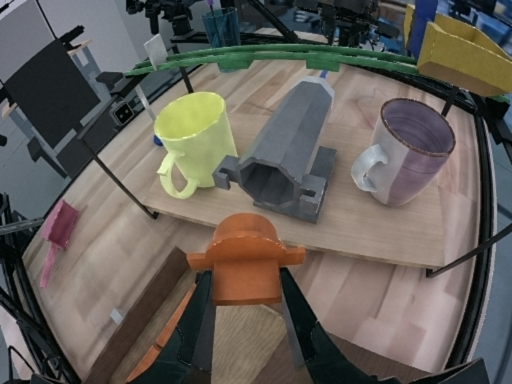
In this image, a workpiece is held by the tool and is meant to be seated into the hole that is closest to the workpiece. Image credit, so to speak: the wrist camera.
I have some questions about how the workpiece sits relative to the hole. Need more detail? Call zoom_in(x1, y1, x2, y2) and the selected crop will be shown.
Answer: zoom_in(120, 120, 360, 360)
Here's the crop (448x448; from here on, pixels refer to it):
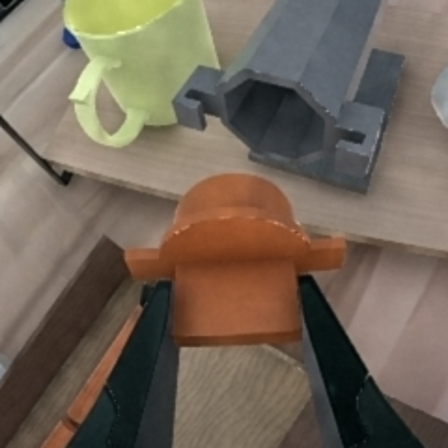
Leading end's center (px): [234, 211]
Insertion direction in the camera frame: [0.40, -0.72, 0.57]
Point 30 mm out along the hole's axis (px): [240, 183]
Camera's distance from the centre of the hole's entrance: 16.5 cm
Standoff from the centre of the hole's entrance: 40.5 mm
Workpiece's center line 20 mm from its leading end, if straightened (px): [207, 262]
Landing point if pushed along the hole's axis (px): [279, 124]
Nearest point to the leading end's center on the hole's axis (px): [227, 208]

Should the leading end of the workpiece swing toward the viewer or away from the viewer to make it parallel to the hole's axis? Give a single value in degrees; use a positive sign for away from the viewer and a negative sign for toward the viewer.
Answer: -20

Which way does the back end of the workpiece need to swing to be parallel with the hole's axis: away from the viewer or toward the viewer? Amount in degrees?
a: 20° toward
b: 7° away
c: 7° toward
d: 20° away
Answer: d

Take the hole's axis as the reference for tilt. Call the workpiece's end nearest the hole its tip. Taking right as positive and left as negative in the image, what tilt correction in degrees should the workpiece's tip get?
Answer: 21°

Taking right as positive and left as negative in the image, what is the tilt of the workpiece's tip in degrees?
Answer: -21°

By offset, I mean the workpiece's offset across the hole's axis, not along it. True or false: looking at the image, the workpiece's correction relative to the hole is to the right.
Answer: False

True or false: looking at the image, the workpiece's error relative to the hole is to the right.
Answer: True
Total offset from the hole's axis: 2.3 mm
